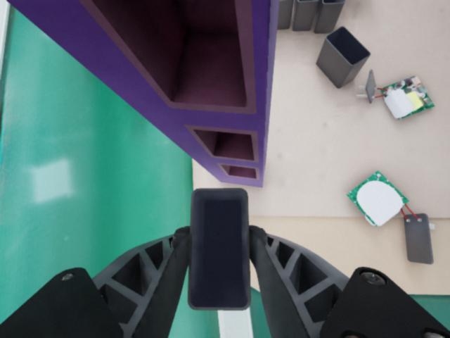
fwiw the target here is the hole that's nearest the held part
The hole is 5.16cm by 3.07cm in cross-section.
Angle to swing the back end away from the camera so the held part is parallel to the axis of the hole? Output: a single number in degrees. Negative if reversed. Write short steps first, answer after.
Leading end at (221, 194)
50 mm back along its center line: (221, 283)
If it were straight, that would be at (207, 281)
The difference has a component of 1.7 px towards the camera
At about 0.58 px/mm, that's 1.7 / 0.58 = 2.9 mm
Its back end leans asin(2.9 / 50) = 3° that way, so its leading end points away from the camera
So: +3

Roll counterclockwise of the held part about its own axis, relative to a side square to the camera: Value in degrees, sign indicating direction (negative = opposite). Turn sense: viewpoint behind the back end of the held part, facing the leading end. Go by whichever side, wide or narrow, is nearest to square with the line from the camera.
+2

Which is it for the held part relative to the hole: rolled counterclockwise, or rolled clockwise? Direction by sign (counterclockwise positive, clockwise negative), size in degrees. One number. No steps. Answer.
-8

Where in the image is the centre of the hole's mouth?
(228, 147)

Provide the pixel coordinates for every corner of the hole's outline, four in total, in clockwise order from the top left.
(192, 129), (251, 134), (254, 160), (213, 155)

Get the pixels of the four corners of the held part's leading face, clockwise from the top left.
(193, 188), (246, 187), (241, 198), (204, 198)

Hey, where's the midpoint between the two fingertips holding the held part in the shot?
(220, 239)

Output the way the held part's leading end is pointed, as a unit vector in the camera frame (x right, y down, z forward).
[0.00, -0.97, 0.24]

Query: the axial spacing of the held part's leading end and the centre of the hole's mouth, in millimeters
29.2

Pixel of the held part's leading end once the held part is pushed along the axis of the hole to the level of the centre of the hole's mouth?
(228, 149)

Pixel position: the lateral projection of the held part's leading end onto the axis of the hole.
(220, 193)
